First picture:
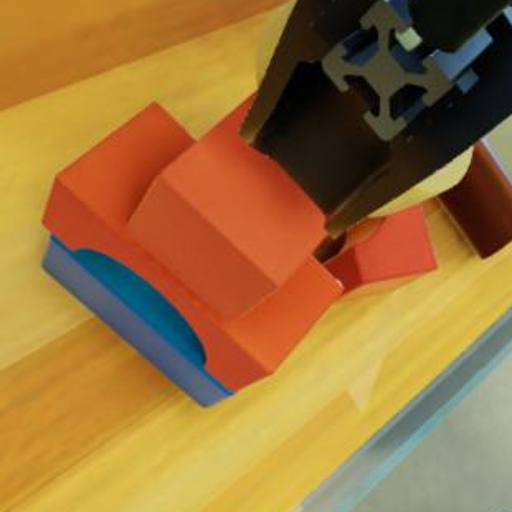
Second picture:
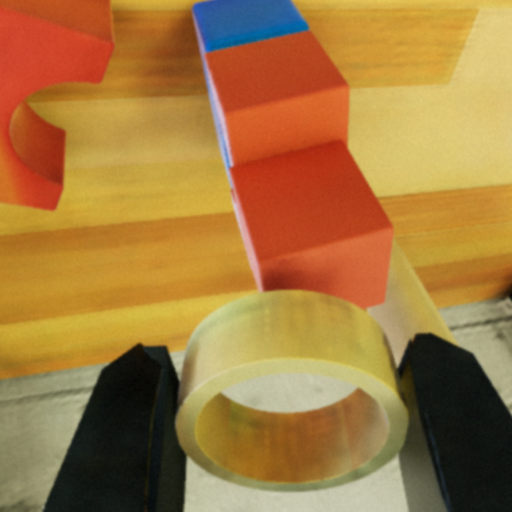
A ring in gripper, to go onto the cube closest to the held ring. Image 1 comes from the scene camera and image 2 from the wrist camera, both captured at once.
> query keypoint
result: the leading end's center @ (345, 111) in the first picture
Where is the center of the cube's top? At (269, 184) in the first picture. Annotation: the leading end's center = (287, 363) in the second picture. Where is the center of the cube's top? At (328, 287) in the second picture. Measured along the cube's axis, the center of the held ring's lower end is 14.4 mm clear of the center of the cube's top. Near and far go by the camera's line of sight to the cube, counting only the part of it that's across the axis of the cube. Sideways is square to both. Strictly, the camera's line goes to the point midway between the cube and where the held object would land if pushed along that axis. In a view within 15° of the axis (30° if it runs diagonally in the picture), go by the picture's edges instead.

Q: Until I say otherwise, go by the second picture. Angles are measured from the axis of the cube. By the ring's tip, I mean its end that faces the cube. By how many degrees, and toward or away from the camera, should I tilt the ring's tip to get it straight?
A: 14 degrees, toward the camera.

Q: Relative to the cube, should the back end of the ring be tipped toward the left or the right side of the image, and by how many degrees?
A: Toward the right side, 11 degrees

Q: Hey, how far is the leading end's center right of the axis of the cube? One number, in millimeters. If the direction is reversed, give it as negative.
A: -14

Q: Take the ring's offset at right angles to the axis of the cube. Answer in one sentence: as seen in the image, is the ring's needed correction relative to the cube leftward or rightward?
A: Its needed correction is rightward.

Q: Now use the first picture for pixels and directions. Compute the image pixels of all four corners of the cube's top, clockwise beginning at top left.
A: (156, 173), (260, 84), (365, 194), (279, 289)

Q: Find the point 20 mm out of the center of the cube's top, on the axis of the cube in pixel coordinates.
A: (312, 141)

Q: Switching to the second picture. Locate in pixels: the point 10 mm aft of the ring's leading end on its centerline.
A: (289, 408)

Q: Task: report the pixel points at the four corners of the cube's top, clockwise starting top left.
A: (258, 264), (396, 227), (386, 304), (271, 337)

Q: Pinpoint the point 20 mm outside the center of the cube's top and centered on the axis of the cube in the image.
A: (364, 370)

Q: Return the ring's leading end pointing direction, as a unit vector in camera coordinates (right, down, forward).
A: [0.02, -0.55, 0.84]

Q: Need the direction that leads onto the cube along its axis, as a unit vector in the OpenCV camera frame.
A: [-0.23, -0.67, 0.71]

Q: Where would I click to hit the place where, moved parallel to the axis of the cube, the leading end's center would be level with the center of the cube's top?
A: (268, 302)

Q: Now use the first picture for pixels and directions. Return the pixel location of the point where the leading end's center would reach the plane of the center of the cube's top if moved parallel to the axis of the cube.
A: (313, 144)

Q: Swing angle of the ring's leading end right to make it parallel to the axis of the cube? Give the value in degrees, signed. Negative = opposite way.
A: +12

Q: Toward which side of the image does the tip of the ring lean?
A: Left
